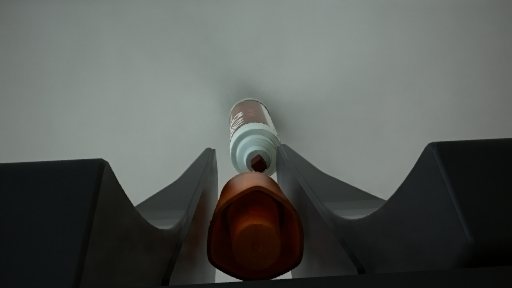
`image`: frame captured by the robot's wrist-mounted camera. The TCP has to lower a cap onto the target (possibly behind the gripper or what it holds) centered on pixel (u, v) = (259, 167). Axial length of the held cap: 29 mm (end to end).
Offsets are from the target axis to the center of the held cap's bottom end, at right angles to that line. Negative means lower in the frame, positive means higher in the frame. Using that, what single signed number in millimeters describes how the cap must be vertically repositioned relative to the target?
+2 mm
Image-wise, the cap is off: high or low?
Low
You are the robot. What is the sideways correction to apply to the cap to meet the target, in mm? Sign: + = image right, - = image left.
+3 mm
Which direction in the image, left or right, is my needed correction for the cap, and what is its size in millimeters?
Right, 3 mm
